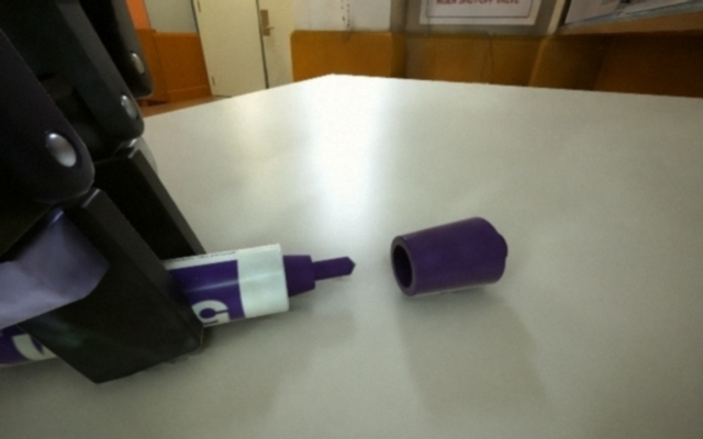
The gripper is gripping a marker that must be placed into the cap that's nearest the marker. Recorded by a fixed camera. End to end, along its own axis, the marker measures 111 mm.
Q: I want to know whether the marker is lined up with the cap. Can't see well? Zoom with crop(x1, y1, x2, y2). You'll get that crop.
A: crop(250, 150, 480, 380)
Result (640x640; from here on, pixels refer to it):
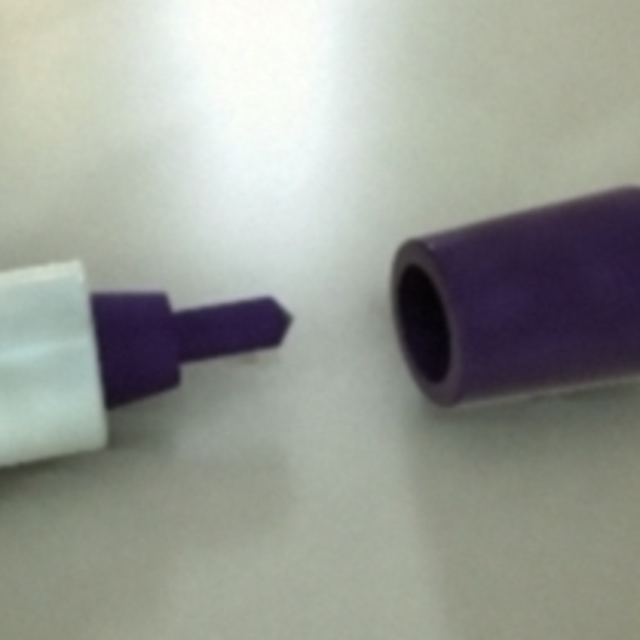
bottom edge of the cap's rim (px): [436, 384]

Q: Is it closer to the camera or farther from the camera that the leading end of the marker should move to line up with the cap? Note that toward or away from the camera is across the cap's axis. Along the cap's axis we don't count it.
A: closer
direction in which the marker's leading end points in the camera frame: [0.96, -0.13, 0.25]
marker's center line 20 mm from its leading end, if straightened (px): [85, 358]
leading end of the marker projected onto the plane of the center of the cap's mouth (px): [393, 298]
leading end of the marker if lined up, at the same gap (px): [316, 345]
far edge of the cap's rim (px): [401, 326]
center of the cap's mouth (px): [422, 323]
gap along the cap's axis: 10.4 mm
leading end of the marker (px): [294, 317]
